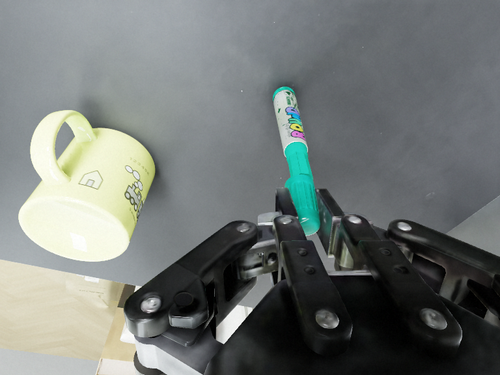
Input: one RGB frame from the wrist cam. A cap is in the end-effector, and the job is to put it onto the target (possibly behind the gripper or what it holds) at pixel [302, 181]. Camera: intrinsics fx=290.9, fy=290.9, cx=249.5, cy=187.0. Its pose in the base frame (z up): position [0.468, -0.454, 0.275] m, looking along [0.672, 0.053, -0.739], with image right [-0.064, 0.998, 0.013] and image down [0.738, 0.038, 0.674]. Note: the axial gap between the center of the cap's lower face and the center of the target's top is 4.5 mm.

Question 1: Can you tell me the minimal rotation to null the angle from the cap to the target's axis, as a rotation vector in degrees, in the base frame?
[-1, -1, 0]

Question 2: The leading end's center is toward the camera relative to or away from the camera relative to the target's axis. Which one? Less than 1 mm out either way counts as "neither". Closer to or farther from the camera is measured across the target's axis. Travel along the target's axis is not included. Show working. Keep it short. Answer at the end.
Leading end at [298, 185], target at [302, 181]
Gap along the axis ≈ 4.5 mm
Pushed straight on, it lands at [297, 180]
Its miss has a component of 2.0 px toward the camera
Scale that way ≈ 1.23 px/mm
Offset = 2.0 / 1.23 = 1.6 mm
Answer: Toward

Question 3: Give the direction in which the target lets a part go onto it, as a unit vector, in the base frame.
[0.00, 0.00, -1.00]

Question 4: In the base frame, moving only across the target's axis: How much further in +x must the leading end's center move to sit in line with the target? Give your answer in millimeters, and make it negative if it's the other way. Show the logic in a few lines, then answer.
Move right ≈ 2.7 mm, along [-0.33, 0.94, 0.00]
Move away from the camera ≈ 1.6 mm, along [0.94, 0.33, 0.00]
x: 2.7 × -0.33 + 1.6 × 0.94 = 0.6 mm
Answer: +0.6

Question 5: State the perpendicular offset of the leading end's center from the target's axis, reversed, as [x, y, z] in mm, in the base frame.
[0.7, 3.1, 0.0]

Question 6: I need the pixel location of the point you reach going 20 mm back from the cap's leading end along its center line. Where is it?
[303, 210]

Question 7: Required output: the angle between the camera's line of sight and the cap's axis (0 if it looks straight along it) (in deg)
44°

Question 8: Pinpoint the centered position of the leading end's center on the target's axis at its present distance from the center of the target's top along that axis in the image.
[303, 186]

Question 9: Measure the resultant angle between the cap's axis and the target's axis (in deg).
2°
